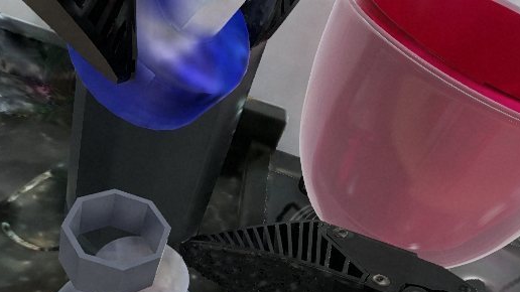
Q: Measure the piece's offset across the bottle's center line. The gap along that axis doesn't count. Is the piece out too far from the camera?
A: Yes

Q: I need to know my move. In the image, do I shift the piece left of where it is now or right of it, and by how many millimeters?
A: Right of it, 1.5 mm

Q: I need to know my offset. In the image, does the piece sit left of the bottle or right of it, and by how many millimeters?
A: Left of it, 1.5 mm

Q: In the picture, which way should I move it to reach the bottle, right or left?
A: right

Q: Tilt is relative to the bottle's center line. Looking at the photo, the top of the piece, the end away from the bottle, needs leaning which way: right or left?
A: left

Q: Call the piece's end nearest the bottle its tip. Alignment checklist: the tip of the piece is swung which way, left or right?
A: left

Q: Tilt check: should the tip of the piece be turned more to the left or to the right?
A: right

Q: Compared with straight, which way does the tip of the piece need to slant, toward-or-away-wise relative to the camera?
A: Toward the camera

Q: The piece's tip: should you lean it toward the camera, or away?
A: toward
